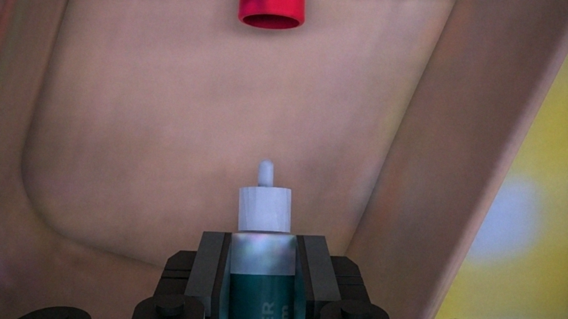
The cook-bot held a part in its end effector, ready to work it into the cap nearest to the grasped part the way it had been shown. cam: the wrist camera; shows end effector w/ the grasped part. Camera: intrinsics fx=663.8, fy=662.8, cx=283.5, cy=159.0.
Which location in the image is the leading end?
(266, 159)

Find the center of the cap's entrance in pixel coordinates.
(271, 21)

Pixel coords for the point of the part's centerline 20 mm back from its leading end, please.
(264, 242)

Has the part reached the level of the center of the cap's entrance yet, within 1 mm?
no

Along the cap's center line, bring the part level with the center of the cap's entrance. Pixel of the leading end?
(272, 23)

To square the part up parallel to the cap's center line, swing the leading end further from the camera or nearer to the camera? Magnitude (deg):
5 degrees nearer

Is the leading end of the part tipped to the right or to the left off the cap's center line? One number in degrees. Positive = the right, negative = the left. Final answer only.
-1

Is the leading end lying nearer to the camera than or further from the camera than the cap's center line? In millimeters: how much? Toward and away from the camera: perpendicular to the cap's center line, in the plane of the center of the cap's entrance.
1.8 mm further
